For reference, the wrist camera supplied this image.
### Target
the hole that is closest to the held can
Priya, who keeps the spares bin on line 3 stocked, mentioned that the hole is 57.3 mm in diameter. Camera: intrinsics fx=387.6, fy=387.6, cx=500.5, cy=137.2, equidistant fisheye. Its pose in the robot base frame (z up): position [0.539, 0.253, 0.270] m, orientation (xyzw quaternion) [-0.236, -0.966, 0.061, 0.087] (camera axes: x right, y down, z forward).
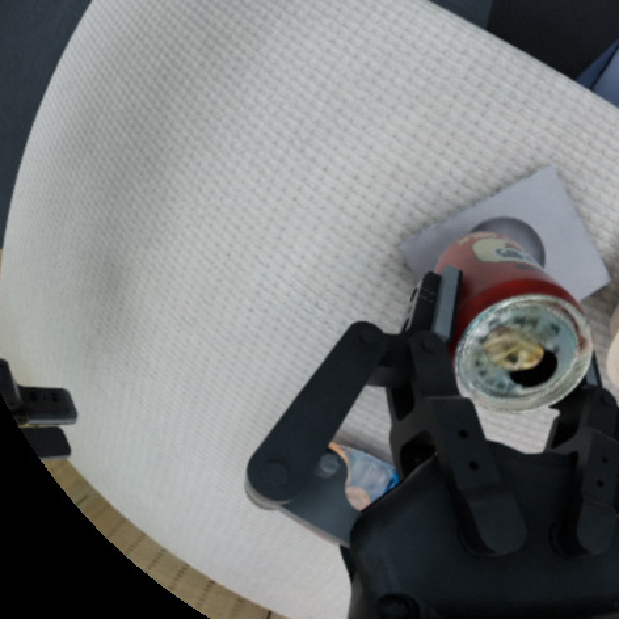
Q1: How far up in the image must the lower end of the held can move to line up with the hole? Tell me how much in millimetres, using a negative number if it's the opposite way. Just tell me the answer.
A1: 2.6
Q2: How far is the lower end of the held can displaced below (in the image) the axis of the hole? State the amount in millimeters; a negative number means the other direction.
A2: 2.6
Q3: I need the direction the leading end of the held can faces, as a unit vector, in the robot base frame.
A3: [0.00, -0.16, -0.99]
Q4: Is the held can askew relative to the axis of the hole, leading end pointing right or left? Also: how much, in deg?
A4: left, 4.4°
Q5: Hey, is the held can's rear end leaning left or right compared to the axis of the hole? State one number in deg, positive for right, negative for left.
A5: 4.4
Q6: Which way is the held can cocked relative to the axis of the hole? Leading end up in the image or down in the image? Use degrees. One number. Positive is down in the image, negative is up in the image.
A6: -8.3
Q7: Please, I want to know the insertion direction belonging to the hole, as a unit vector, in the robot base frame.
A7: [0.00, 0.00, -1.00]
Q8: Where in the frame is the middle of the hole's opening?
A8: (502, 259)
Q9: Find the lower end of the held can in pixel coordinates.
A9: (482, 277)
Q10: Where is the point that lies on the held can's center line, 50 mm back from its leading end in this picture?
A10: (503, 315)
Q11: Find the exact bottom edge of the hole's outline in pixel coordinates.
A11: (502, 301)
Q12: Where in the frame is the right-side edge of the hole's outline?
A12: (545, 258)
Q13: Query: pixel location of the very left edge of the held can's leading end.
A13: (433, 278)
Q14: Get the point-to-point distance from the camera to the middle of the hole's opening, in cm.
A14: 25.7 cm
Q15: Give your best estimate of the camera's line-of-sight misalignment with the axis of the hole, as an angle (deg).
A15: 12.1°
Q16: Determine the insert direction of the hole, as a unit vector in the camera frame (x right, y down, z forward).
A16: [-0.14, 0.16, 0.98]
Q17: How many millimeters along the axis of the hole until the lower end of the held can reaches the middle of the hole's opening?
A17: Can't tell exactly from nearly end-on: roughly 20 to 47 mm. A side view would help.
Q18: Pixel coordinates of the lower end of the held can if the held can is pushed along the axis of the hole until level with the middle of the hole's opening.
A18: (476, 264)
